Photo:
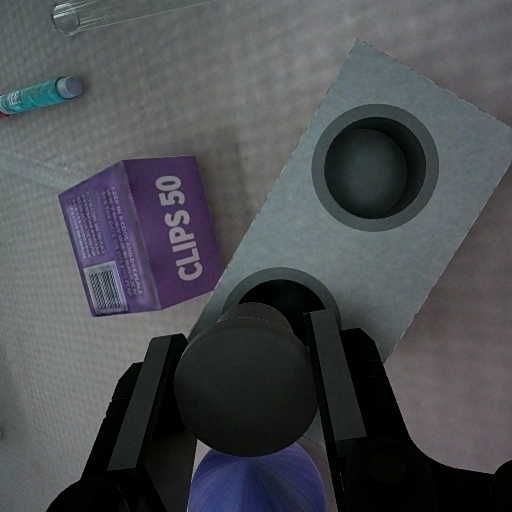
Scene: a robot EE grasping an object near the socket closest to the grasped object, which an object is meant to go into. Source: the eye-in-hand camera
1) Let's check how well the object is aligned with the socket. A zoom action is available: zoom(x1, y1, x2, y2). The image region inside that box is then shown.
zoom(100, 220, 360, 480)
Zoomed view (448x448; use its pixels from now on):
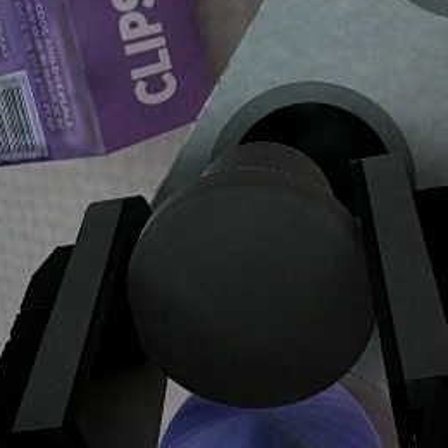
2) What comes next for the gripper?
Swing the object's tail end 9 degrees toward the top of the picture, pivoting on its leading end. Shift the object 7.1 mm right and 2.6 mm toward the top of the picture. Then guide it straight in.
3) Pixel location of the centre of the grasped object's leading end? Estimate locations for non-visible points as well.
(264, 204)
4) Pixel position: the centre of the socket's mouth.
(310, 185)
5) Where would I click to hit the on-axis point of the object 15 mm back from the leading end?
(257, 251)
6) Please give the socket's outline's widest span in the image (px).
168
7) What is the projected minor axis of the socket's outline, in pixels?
163
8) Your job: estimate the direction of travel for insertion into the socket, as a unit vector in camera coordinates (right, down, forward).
[0.04, -0.09, 1.00]
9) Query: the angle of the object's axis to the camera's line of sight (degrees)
25
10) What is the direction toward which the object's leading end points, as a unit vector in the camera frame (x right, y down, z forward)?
[0.06, -0.25, 0.97]
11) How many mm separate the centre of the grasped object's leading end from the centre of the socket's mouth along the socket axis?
Unclear from nearly end-on: about 0 to 7 mm. A look from the side would settle it.
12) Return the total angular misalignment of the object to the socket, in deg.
9
